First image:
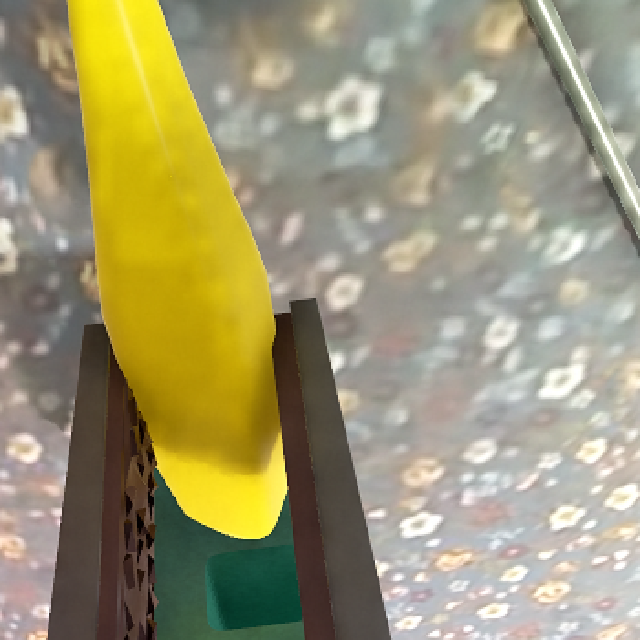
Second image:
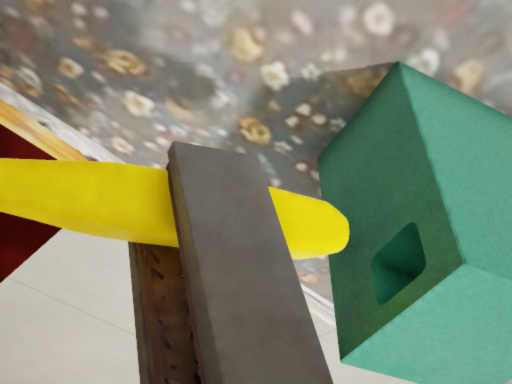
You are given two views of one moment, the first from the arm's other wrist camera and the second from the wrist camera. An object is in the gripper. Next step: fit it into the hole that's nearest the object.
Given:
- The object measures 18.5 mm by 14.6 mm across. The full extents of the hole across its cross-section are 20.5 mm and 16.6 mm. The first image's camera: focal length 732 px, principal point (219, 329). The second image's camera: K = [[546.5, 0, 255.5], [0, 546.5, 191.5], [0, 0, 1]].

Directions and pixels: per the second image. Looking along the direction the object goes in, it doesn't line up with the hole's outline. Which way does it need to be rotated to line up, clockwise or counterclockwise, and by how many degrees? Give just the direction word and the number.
counterclockwise 26

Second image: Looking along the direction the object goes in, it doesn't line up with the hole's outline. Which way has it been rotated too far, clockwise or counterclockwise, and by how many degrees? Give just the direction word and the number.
clockwise 26

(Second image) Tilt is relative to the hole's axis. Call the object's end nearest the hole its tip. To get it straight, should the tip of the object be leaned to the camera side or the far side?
Lean it 9° to the camera side.

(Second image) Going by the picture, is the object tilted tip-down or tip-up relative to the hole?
tip-up

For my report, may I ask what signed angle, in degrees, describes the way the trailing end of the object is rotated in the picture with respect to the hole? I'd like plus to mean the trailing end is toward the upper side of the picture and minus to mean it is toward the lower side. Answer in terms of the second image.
-9°

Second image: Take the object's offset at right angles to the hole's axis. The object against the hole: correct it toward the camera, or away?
toward the camera

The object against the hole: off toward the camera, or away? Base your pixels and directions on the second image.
away

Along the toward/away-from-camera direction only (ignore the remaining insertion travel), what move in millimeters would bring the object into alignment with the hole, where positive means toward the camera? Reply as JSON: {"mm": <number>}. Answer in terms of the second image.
{"mm": 3.5}

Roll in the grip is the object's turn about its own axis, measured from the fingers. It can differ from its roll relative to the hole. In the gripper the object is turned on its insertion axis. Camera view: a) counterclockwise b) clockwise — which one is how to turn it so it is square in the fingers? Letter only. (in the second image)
a

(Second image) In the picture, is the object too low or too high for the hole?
It's too high in the picture.

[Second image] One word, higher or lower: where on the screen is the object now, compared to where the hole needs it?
higher

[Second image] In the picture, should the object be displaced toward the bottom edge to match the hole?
Yes
